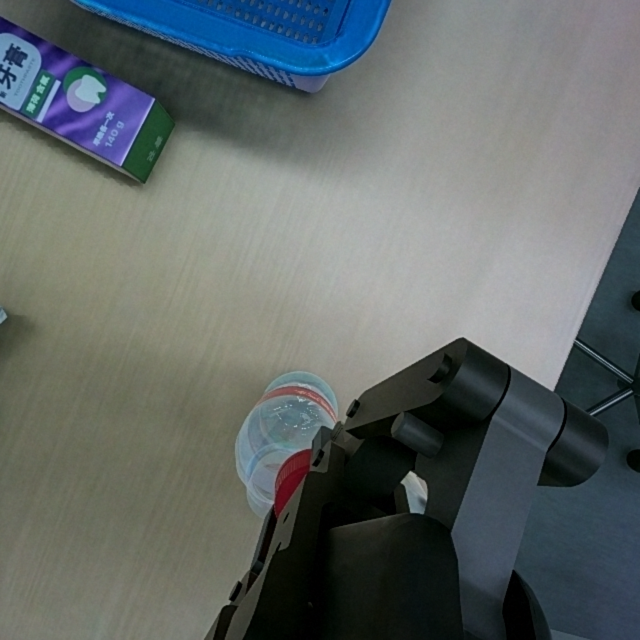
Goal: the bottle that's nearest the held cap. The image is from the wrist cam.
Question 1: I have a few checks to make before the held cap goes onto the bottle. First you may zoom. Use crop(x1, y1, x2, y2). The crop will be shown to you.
crop(220, 320, 440, 540)
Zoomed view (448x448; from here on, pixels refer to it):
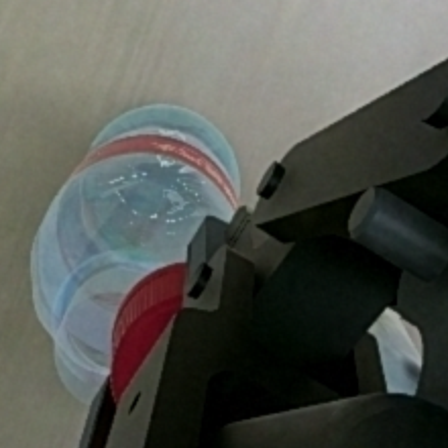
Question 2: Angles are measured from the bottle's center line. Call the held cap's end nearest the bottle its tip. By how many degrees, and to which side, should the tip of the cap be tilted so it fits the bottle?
4° to the right
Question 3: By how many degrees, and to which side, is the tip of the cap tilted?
4° to the left
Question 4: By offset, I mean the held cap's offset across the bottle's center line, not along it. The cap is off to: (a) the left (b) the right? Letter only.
b
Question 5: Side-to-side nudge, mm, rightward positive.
-14.1 mm
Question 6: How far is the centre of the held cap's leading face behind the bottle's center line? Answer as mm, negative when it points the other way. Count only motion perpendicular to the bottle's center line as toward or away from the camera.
-12.8
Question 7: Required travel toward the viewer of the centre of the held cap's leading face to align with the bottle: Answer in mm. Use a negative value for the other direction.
-12.8
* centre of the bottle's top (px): [122, 322]
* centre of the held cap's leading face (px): [190, 337]
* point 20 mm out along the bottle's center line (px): [111, 363]
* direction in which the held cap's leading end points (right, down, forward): [-0.06, -0.06, 1.00]
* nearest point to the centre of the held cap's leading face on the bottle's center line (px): [103, 391]
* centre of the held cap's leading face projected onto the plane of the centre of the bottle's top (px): [194, 277]
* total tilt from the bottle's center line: 5°
